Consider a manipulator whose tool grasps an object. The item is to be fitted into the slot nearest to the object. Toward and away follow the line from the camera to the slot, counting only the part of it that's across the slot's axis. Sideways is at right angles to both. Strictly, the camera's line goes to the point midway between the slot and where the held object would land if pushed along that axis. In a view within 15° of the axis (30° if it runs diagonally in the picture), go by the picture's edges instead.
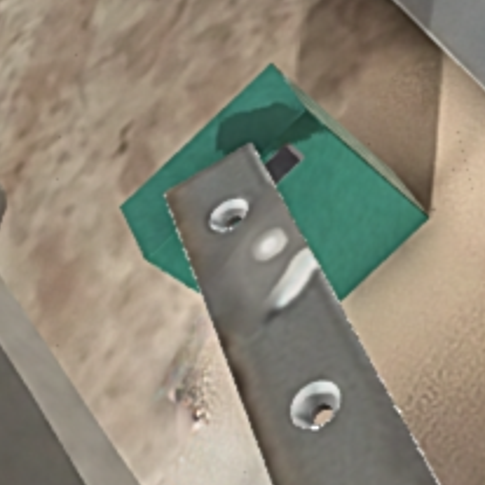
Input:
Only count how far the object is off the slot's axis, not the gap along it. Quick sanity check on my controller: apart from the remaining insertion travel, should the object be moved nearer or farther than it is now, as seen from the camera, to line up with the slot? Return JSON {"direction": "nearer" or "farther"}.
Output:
{"direction": "farther"}

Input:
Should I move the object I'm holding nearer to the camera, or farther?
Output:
I should move it farther.

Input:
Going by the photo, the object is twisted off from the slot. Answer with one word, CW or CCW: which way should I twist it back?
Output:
CCW

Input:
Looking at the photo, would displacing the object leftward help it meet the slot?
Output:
No

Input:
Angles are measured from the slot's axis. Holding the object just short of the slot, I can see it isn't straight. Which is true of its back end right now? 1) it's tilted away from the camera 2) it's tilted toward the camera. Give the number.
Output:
2

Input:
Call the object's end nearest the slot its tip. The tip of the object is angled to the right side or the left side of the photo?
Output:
It is angled to the right side.

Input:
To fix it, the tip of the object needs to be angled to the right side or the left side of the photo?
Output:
It needs to be angled to the left side.

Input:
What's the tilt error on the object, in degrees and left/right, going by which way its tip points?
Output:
3° right
